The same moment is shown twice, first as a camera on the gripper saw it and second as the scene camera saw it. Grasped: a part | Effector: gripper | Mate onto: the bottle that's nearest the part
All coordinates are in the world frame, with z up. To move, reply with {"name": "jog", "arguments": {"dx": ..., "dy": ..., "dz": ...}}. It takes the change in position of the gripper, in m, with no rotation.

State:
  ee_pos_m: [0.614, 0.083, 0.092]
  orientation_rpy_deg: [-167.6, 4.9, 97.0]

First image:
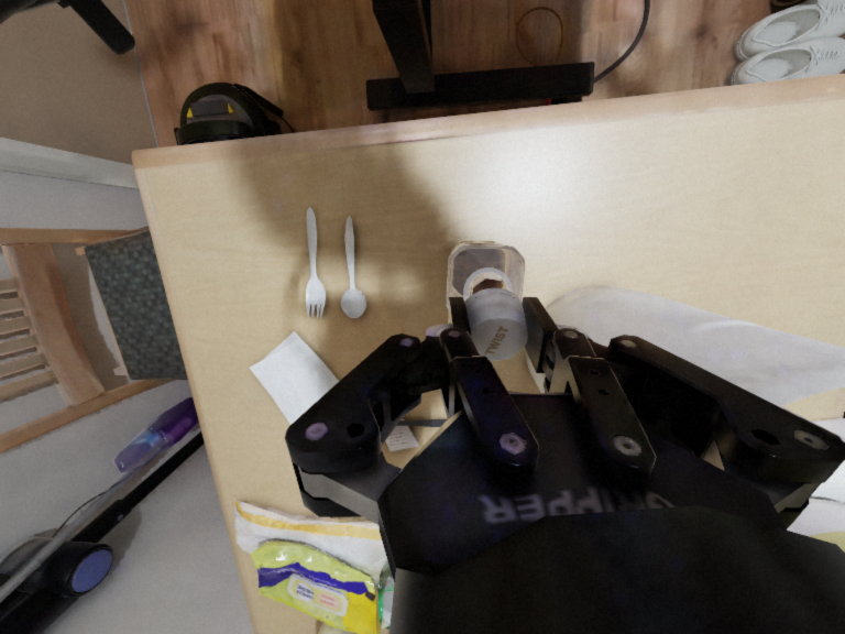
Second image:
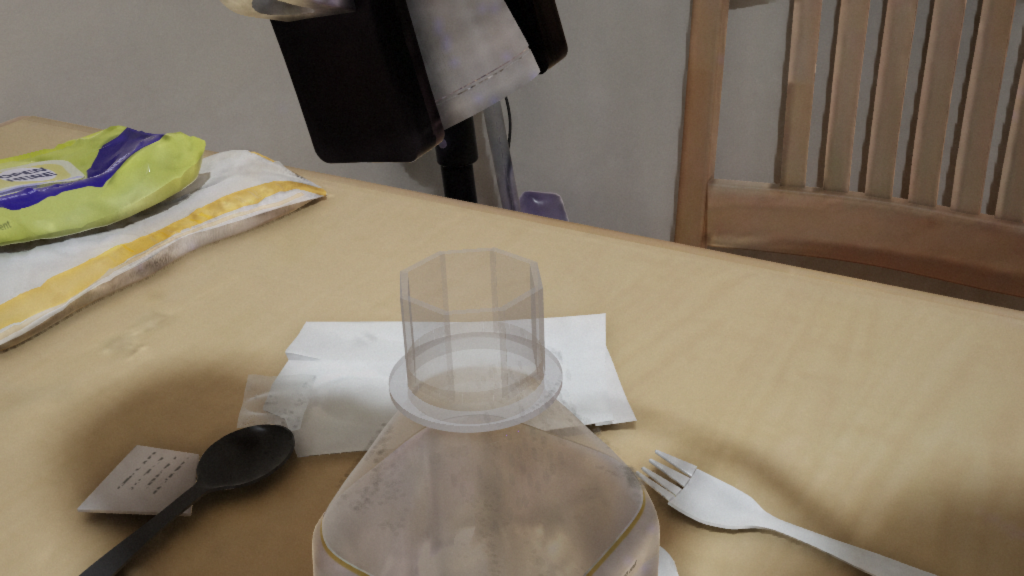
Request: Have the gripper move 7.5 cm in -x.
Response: {"name": "jog", "arguments": {"dx": -0.075, "dy": 0.000, "dz": 0.000}}

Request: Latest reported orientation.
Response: [-167.6, 4.9, 97.0]
